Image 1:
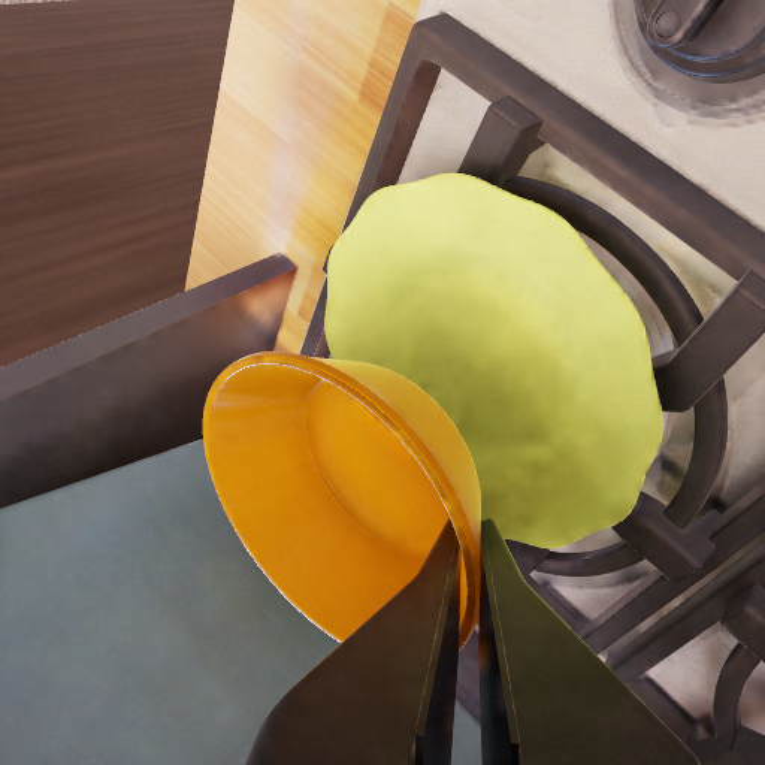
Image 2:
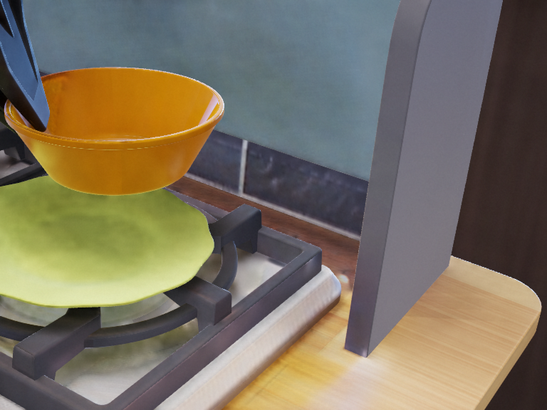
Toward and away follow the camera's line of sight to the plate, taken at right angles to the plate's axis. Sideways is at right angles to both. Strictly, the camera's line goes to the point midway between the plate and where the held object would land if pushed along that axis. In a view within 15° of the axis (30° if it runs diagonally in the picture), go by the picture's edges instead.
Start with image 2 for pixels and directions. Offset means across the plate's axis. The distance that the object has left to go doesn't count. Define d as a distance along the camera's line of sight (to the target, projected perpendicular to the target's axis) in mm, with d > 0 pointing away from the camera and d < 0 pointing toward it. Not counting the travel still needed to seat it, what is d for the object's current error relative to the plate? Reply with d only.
12.6
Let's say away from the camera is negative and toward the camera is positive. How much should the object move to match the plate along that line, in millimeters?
+12.6 mm
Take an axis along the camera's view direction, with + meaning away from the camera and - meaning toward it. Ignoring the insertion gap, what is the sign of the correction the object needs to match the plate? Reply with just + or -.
-
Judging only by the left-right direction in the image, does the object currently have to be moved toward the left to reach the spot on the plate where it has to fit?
Yes
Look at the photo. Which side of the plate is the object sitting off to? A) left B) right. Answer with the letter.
B
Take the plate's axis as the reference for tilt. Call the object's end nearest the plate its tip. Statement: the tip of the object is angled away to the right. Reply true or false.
true
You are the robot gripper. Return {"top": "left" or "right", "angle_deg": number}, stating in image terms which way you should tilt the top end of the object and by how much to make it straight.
{"top": "right", "angle_deg": 2.0}
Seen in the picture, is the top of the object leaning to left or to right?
left
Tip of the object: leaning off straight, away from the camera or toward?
Toward
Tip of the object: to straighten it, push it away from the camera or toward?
Away
